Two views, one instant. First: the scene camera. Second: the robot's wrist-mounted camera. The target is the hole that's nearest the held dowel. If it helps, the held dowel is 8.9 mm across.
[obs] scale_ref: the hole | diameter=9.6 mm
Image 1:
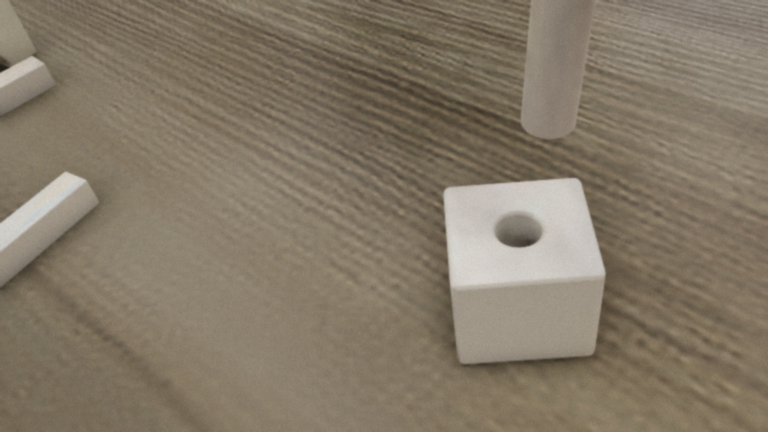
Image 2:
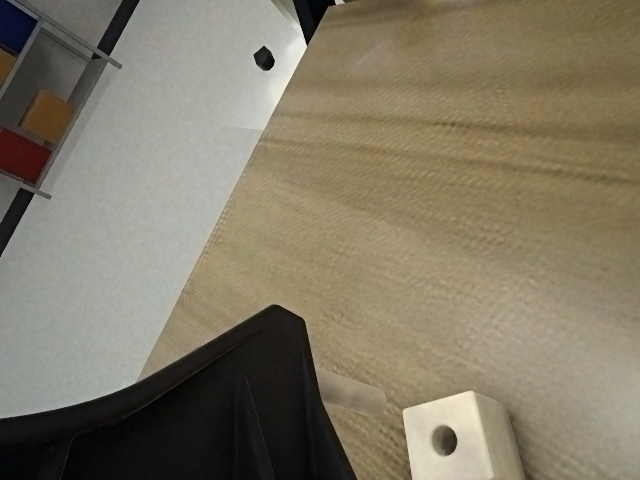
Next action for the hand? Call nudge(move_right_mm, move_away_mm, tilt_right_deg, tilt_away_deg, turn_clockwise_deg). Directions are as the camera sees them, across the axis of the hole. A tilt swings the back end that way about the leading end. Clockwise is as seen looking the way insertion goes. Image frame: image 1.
nudge(-4.9, 7.5, -4, 2, 0)
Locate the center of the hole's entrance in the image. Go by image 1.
(518, 227)
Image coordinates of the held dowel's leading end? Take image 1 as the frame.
(547, 122)
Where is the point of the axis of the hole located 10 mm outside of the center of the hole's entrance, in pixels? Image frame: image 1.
(518, 192)
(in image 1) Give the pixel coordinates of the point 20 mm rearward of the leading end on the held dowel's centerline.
(561, 15)
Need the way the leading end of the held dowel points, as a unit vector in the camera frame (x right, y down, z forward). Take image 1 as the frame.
[0.07, 0.68, 0.73]
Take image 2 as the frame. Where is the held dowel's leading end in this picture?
(376, 402)
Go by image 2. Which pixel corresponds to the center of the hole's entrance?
(442, 440)
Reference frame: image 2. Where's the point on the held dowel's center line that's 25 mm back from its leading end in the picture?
(321, 385)
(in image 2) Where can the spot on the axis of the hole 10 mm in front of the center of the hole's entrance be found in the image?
(428, 436)
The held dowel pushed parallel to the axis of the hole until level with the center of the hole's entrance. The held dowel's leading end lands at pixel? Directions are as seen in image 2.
(429, 418)
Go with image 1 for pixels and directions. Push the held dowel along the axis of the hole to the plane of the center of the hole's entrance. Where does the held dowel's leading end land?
(542, 255)
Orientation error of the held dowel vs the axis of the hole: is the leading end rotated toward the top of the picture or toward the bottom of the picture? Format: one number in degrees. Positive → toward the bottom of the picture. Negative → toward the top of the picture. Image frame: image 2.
1
